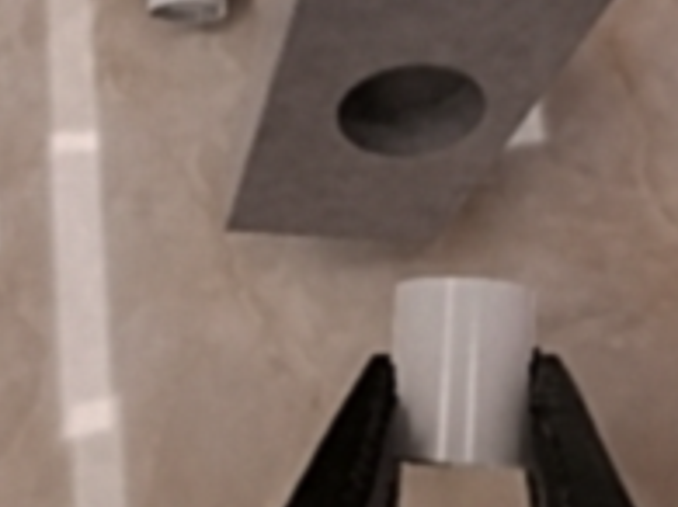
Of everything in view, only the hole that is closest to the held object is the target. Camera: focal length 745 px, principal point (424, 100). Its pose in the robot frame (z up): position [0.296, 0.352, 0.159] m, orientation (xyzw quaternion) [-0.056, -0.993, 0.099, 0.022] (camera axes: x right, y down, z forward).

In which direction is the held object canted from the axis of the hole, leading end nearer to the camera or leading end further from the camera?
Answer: Nearer
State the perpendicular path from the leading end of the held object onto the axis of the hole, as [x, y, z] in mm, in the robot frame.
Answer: [3.9, 0.2, -0.4]
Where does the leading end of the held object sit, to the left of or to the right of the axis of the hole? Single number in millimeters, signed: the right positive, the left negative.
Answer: 3.9
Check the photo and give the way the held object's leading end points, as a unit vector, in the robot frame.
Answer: [-0.17, -0.96, -0.21]
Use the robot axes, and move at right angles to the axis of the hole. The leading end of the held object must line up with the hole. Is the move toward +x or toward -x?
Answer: +x
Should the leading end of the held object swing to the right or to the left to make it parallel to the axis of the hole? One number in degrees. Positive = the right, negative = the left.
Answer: -11
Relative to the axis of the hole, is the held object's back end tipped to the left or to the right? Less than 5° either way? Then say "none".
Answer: Left
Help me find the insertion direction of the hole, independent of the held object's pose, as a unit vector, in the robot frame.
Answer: [0.00, -0.89, -0.45]
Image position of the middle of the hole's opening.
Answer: (412, 113)
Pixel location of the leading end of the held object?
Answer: (465, 290)
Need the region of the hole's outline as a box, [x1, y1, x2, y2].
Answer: [336, 64, 485, 156]
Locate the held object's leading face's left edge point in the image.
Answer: (396, 287)
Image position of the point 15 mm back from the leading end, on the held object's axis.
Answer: (461, 405)
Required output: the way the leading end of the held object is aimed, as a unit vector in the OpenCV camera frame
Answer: [0.05, -0.91, 0.40]
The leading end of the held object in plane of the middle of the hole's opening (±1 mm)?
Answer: No
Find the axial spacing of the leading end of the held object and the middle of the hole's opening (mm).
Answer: 32.5
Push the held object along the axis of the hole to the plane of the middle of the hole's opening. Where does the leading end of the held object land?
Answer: (435, 109)
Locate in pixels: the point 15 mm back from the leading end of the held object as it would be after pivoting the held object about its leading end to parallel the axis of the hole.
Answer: (483, 400)
